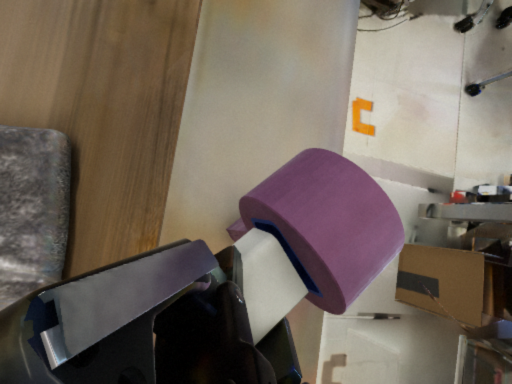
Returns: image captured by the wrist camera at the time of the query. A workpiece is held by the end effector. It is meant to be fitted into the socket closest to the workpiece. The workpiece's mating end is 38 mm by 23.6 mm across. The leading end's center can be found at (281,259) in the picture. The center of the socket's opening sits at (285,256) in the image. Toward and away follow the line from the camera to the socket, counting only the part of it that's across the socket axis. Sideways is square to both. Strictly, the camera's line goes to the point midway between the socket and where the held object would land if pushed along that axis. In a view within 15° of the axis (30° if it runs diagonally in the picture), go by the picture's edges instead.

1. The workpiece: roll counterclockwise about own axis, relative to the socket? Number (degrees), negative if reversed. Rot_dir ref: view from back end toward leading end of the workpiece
-6.0
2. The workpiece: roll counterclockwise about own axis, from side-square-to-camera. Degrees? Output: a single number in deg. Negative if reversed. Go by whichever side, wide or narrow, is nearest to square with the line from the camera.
-30.9
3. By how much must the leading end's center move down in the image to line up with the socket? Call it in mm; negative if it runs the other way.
0.3
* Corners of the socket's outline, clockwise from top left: (252,221), (275,225), (322,295), (293,281)
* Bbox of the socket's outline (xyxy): [252, 221, 322, 295]
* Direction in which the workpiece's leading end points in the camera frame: [0.75, -0.58, 0.31]
